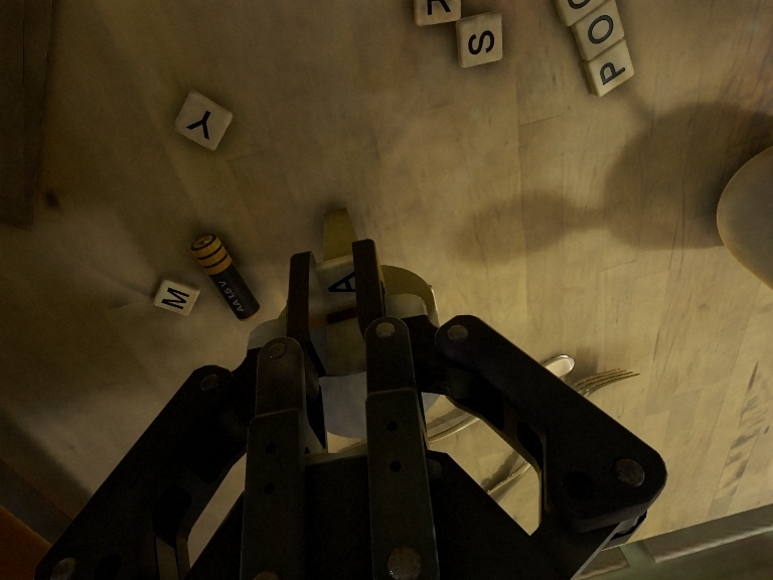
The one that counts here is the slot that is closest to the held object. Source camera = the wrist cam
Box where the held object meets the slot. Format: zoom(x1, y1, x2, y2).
zoom(320, 240, 440, 360)
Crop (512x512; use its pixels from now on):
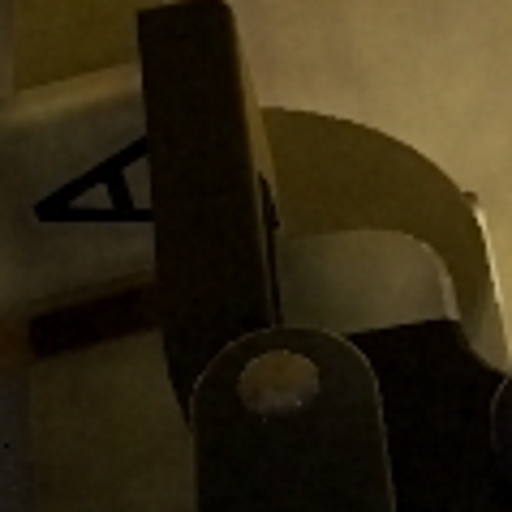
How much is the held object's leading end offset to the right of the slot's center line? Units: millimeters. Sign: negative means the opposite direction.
0
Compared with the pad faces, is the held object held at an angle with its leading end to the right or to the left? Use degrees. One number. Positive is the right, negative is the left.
0
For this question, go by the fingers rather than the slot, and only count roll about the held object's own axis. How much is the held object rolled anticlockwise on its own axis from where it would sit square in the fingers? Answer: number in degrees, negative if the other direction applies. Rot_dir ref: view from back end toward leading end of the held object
6
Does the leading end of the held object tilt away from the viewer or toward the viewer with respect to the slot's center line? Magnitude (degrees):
6 degrees away
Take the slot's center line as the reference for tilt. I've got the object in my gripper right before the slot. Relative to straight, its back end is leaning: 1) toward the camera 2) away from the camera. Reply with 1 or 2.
1
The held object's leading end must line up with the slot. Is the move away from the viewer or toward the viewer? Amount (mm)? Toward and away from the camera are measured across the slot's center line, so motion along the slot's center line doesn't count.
3 mm toward
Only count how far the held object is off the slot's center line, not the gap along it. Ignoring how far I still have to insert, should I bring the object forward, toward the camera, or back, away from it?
I should bring it forward.
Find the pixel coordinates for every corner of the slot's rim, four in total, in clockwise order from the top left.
(22, 321), (244, 259), (254, 298), (25, 361)
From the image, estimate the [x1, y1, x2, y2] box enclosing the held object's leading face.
[10, 217, 231, 310]
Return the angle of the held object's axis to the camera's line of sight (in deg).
48
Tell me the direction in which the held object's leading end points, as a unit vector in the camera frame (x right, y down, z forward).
[0.17, 0.72, 0.67]
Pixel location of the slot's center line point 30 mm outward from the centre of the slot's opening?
(36, 22)
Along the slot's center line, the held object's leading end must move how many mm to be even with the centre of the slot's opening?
3 mm
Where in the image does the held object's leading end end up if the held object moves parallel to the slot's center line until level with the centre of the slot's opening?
(129, 289)
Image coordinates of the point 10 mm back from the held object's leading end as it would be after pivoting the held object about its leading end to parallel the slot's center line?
(88, 172)
